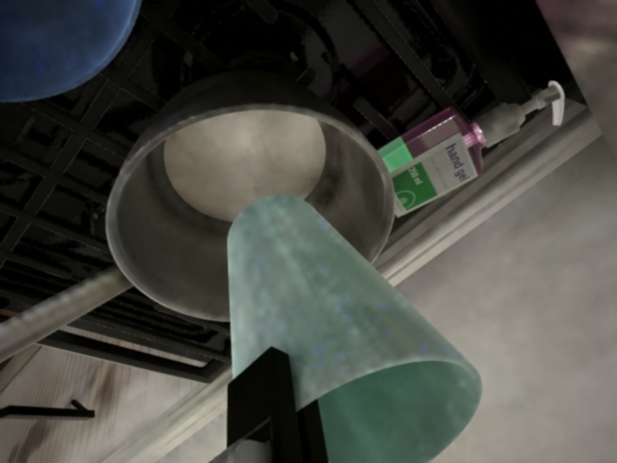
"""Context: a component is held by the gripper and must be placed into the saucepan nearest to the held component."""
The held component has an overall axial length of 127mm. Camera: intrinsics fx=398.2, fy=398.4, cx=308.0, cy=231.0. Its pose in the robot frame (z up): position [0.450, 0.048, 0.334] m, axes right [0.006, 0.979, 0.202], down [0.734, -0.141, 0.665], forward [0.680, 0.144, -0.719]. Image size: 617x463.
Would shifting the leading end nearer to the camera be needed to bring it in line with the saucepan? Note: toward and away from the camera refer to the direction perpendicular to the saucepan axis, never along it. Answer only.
no
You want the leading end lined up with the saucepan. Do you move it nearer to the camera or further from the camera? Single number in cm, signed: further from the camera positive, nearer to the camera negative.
2.91
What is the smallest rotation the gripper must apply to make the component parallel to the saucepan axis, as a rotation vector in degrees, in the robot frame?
[7, 7, 0]
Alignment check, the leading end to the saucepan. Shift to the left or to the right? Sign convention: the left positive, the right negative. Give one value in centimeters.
0.89
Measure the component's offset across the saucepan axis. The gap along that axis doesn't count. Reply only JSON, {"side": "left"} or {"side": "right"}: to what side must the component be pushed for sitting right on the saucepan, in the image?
{"side": "left"}
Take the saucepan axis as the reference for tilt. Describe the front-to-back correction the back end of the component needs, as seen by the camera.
Leaning away from the camera
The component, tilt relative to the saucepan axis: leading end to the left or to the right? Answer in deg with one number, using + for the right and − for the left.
-7
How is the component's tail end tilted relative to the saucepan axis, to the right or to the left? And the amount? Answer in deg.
right, 7°
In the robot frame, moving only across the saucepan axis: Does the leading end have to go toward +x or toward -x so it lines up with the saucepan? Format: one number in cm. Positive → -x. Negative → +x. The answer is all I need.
-2.95
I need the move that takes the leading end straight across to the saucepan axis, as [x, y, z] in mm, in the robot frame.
[29.5, -7.2, 0.0]
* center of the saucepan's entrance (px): (260, 237)
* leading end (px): (274, 234)
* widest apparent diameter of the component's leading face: 93 px
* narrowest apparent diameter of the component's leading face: 73 px
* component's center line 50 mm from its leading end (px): (300, 292)
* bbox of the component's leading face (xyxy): [227, 194, 317, 271]
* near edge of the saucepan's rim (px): (235, 112)
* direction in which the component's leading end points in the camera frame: [-0.32, -0.55, 0.77]
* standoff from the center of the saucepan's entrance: 3.04 cm
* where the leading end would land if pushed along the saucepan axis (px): (267, 202)
